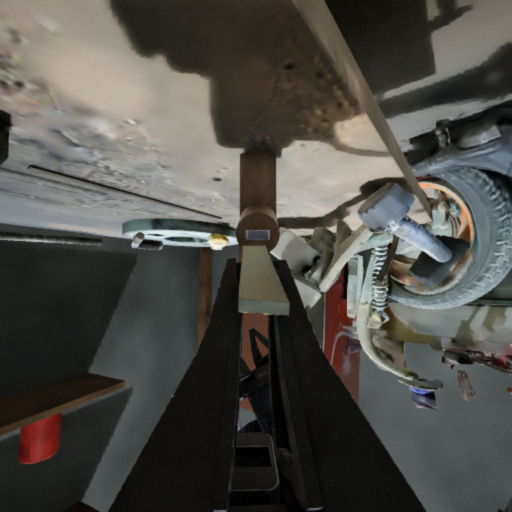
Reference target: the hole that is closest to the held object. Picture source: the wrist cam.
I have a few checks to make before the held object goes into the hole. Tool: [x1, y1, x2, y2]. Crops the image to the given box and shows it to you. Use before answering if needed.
[210, 190, 320, 300]
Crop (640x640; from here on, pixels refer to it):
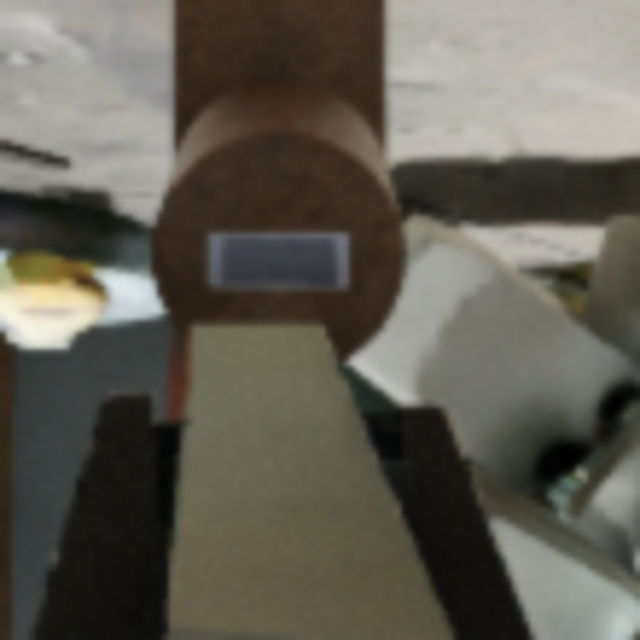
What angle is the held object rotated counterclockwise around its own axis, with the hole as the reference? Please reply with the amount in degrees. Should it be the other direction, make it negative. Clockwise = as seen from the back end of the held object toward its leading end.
-1
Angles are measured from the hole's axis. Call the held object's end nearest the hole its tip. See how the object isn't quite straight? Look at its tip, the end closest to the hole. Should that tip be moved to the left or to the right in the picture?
Right
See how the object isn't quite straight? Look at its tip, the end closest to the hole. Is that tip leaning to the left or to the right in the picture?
Left
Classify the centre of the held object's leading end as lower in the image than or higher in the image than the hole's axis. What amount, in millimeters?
3.2 mm higher
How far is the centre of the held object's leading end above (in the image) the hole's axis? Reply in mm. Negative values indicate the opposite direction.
3.2
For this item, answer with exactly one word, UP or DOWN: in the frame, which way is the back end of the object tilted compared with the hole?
UP
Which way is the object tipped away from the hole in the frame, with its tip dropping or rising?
dropping
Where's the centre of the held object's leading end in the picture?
(256, 348)
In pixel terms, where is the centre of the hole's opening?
(278, 260)
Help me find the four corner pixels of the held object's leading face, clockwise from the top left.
(189, 322), (323, 323), (322, 374), (189, 374)
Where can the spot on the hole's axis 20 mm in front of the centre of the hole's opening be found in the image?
(277, 323)
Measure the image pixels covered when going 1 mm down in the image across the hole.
10.5
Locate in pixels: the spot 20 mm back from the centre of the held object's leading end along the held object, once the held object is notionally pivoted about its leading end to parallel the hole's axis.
(250, 451)
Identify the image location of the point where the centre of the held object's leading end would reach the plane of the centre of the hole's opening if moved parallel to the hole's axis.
(262, 226)
